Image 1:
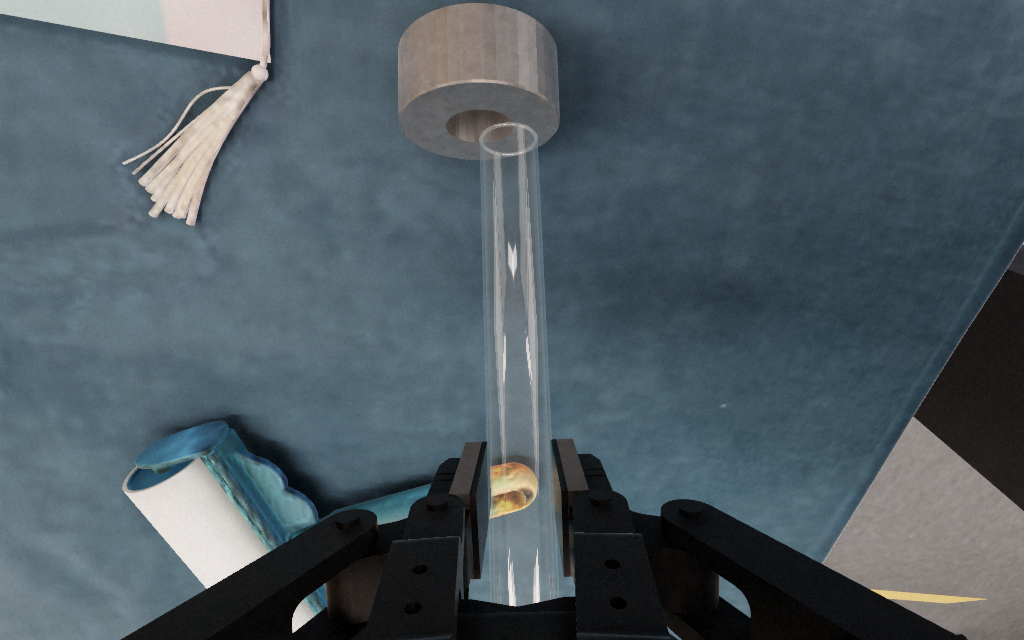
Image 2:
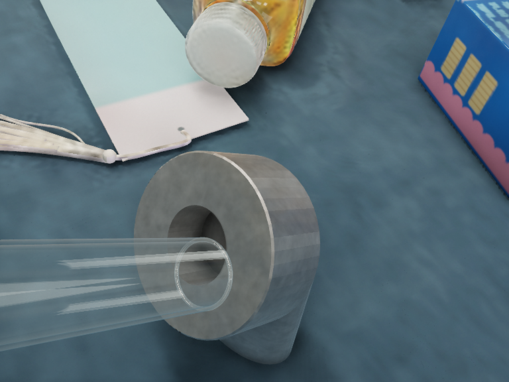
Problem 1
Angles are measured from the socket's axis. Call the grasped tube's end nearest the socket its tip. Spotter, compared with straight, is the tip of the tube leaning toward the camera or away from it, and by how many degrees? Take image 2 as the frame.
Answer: Away from the camera, 4°
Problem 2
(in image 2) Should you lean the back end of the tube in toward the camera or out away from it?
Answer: away
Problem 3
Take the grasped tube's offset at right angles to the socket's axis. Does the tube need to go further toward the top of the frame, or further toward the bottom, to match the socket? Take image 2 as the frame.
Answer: Further toward the top
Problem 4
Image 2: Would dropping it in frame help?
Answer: No
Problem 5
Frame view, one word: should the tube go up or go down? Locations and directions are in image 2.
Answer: up
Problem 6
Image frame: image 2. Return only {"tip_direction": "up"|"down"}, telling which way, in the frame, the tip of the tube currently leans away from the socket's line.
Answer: {"tip_direction": "down"}
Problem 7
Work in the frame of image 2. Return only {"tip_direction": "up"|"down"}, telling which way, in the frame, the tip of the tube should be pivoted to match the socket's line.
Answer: {"tip_direction": "up"}
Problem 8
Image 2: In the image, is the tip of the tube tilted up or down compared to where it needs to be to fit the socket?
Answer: down
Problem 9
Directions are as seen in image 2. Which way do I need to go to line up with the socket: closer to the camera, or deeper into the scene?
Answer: Deeper into the scene.
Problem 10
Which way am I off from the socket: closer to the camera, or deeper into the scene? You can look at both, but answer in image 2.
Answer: Closer to the camera.
